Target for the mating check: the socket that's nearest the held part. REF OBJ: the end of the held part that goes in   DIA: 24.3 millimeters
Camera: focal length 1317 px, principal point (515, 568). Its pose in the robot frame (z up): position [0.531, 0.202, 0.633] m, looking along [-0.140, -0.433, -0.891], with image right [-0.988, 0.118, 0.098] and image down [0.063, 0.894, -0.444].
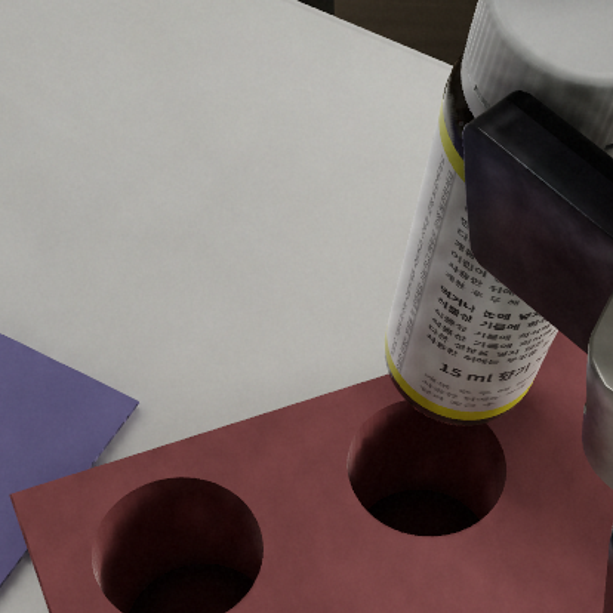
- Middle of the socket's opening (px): (427, 465)
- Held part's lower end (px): (457, 360)
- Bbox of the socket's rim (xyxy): [347, 398, 506, 536]
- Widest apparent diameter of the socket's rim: 160 px
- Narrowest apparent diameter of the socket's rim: 137 px
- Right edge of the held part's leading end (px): (531, 372)
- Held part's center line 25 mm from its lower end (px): (490, 276)
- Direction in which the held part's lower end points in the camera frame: [-0.22, 0.32, 0.92]
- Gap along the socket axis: 12.6 mm
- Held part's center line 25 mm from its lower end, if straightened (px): (468, 255)
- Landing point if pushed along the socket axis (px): (453, 405)
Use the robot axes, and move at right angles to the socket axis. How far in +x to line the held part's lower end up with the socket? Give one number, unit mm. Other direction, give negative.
+5.3
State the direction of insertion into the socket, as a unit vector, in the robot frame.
[0.00, 0.00, -1.00]
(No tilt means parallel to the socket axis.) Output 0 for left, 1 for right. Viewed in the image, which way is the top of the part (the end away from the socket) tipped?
1
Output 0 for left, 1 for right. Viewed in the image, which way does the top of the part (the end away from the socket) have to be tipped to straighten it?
0
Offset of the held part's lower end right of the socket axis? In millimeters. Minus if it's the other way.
+3.4
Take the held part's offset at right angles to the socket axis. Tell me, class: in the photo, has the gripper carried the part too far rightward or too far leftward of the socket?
It has carried it too far rightward.
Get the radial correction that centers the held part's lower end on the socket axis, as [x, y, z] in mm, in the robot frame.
[5.3, 11.3, 0.0]
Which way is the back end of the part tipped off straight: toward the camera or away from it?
The back end is tipped toward the camera.
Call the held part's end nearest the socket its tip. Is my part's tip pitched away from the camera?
Yes.
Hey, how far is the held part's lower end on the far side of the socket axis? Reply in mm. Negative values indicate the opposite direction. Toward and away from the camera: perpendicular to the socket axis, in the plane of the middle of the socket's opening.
+12.0
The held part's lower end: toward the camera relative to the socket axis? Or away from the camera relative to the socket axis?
Away
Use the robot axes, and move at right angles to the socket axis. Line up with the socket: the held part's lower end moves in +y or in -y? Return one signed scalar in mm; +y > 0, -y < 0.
+11.3
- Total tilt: 10 deg
